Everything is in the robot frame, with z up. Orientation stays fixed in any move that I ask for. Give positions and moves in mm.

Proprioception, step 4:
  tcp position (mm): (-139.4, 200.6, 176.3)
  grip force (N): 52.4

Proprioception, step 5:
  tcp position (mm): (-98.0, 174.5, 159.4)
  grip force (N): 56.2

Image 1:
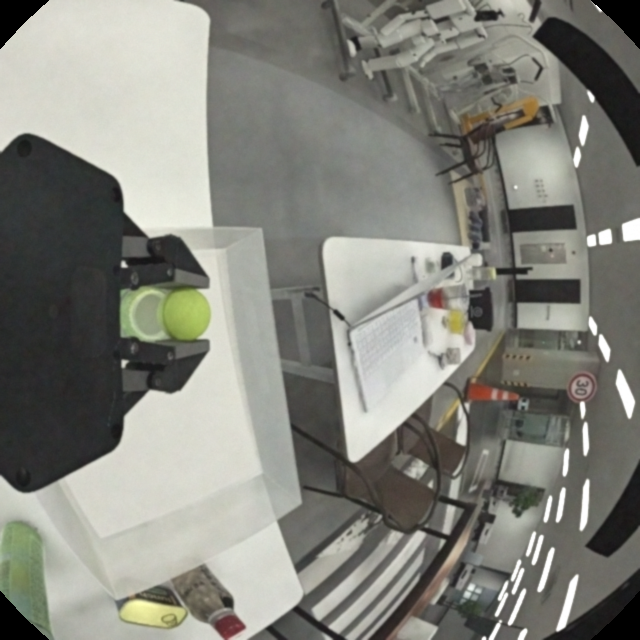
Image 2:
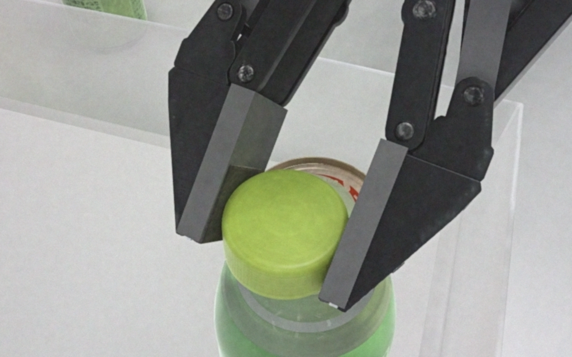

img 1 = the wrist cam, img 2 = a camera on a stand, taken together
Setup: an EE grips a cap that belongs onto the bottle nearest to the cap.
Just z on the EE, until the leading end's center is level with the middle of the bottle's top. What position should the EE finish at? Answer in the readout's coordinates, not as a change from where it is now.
(-98.0, 174.5, 154.8)
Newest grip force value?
56.2 N
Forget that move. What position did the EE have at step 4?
(-139.4, 200.6, 176.3)
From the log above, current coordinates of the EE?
(-98.0, 174.5, 159.4)
